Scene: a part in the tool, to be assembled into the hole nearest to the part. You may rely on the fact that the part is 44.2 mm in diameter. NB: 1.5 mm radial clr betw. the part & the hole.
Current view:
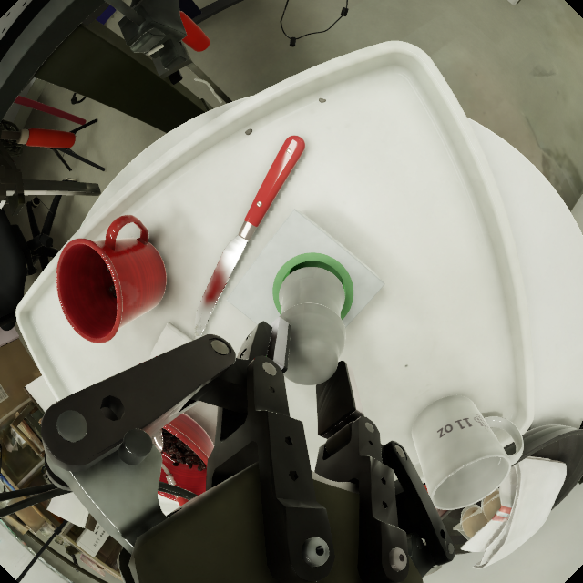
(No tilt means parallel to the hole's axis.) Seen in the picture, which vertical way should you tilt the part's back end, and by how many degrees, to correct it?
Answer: Up, 12°

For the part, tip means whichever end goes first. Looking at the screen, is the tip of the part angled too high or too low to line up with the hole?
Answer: Too high

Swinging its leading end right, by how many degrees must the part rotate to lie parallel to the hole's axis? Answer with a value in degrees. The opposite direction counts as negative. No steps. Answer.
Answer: 2

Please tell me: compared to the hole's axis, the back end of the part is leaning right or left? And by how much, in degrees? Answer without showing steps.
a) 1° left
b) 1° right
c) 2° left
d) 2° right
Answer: d

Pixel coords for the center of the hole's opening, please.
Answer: [312, 293]

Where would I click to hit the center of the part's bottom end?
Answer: [311, 296]

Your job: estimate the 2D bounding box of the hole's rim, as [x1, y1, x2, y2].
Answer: [280, 260, 345, 324]

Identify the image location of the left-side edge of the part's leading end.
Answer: [279, 296]

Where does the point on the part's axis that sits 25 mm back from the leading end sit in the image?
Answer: [310, 316]

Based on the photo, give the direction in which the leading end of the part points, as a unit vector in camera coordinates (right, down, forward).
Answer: [0.09, -0.44, 0.89]

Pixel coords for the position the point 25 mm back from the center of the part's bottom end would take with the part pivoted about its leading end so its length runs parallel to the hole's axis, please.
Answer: [309, 307]

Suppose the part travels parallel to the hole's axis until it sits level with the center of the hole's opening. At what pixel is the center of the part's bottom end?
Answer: [313, 292]

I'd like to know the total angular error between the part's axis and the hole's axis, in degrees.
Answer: 12
